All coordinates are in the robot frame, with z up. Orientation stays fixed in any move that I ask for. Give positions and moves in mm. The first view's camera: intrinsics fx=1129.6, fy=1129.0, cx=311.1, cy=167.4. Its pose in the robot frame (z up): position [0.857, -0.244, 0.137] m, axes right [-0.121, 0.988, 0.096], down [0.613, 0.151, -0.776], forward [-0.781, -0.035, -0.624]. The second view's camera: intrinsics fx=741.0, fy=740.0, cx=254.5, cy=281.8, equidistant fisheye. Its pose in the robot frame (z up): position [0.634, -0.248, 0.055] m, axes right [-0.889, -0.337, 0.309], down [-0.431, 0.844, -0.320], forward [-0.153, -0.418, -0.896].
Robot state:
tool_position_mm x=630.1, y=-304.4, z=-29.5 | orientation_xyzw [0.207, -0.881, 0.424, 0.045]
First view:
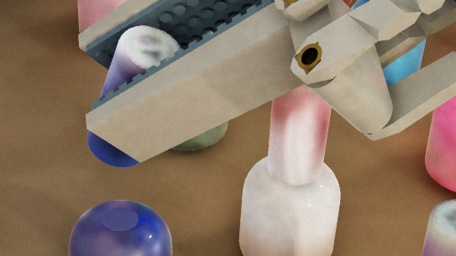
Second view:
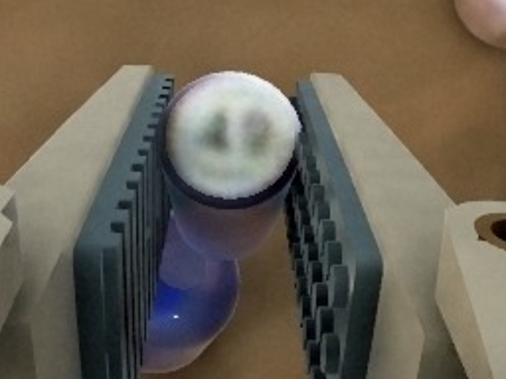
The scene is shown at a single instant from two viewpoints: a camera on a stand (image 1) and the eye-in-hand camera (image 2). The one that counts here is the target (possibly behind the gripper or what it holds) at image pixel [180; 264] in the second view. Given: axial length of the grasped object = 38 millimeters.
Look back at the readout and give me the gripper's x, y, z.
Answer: x=630.1, y=-304.4, z=-29.5
